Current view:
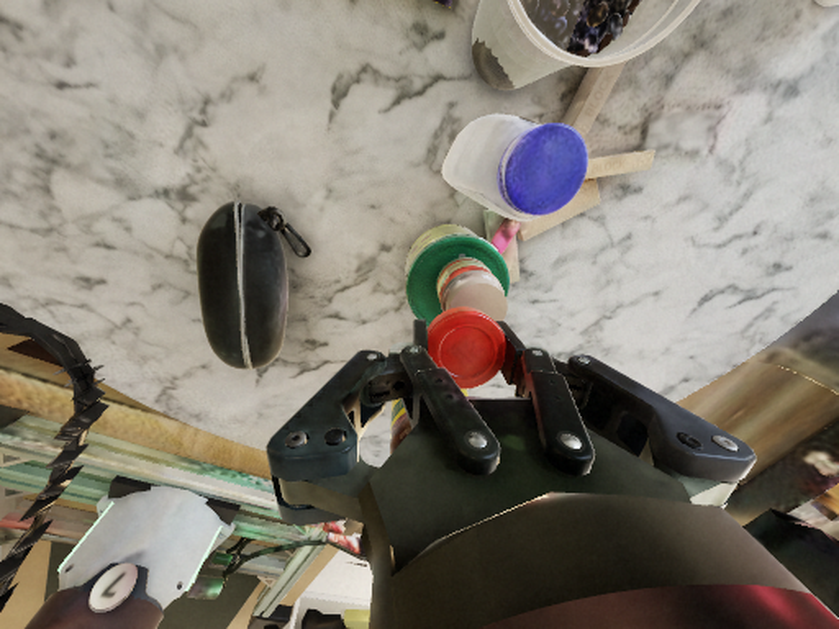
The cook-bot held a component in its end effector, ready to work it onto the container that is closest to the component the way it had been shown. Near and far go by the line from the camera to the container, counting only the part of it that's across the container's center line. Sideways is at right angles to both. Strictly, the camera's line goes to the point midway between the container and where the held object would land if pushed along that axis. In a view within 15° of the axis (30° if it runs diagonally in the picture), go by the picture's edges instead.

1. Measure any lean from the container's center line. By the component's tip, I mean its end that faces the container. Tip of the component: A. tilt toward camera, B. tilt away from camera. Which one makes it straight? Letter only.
A
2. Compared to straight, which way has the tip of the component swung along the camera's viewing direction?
Away from the camera
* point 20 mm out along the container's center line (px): (486, 326)
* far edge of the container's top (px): (488, 334)
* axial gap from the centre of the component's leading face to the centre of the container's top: 28.8 mm
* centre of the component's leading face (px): (461, 343)
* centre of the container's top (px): (478, 311)
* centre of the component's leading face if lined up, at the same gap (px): (490, 333)
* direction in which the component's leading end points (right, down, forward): [-0.03, -0.24, 0.97]
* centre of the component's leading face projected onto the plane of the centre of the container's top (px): (453, 320)
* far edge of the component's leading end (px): (476, 374)
